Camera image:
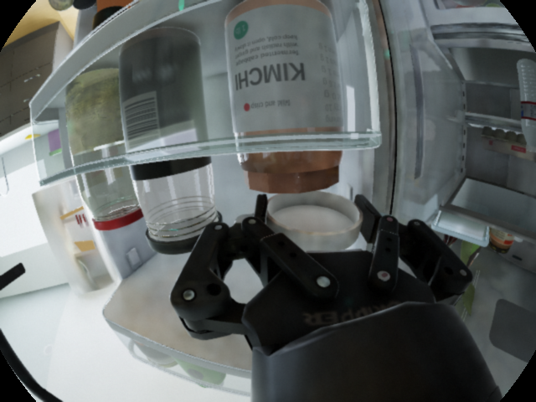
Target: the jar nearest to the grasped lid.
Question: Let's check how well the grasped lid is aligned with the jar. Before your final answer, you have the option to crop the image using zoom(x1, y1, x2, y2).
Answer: zoom(180, 80, 400, 300)
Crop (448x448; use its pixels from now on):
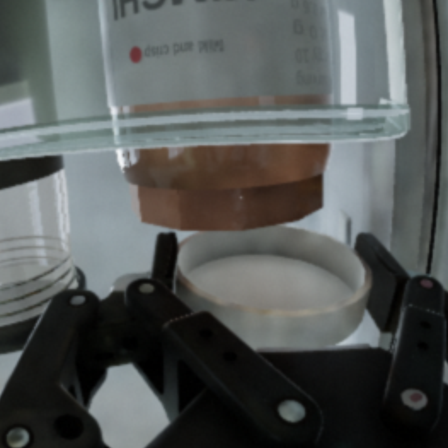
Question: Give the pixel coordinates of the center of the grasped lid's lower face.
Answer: (272, 259)
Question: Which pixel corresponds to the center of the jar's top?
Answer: (227, 201)
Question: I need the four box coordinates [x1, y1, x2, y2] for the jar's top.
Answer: [133, 181, 322, 231]
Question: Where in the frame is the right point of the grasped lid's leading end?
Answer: (369, 264)
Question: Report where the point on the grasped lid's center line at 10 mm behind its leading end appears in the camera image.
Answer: (269, 283)
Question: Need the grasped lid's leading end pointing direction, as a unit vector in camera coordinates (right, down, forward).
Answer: [0.00, -0.91, -0.41]
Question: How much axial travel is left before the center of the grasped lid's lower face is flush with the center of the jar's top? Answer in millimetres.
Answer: 21.5 mm
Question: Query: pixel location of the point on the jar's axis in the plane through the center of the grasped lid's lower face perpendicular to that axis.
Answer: (230, 258)
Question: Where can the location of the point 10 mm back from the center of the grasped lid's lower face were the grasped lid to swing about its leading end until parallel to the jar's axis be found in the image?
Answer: (272, 284)
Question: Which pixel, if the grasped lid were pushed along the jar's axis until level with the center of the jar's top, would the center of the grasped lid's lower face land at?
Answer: (271, 200)
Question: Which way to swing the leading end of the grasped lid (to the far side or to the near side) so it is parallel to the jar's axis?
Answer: far side
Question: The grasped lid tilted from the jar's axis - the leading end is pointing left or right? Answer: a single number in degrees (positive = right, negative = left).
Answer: 5.3
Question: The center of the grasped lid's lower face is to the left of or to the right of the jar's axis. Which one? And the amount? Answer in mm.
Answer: 15.1 mm right
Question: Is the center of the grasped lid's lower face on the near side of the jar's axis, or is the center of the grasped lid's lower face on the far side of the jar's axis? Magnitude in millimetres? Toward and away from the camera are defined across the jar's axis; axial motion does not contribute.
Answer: Can't tell exactly from this view: somewhere between 9.0 mm to the near side and 2.0 mm to the far side. A closer look or another angle would help.
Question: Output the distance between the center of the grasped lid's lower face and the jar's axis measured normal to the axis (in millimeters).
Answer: 15.2
